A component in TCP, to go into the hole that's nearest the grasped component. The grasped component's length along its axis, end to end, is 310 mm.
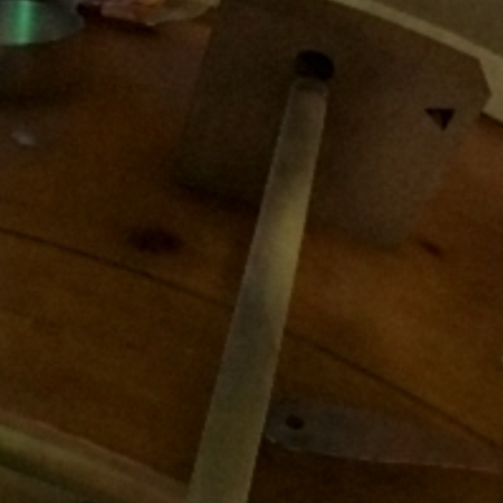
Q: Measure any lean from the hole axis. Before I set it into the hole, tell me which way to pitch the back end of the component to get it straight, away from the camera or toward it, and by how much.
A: Toward the camera by 8°
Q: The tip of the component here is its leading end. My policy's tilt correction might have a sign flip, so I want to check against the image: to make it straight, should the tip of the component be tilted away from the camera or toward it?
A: The tip should be tilted away from the camera.
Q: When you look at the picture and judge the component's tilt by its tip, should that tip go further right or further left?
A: The tip should go further left.
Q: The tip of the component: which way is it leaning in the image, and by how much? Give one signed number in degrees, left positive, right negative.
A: -2°
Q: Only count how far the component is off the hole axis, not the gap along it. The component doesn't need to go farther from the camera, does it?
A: No, it doesn't.
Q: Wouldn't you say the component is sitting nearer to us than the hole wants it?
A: No
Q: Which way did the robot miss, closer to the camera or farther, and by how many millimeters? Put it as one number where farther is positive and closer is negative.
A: +3.0 mm
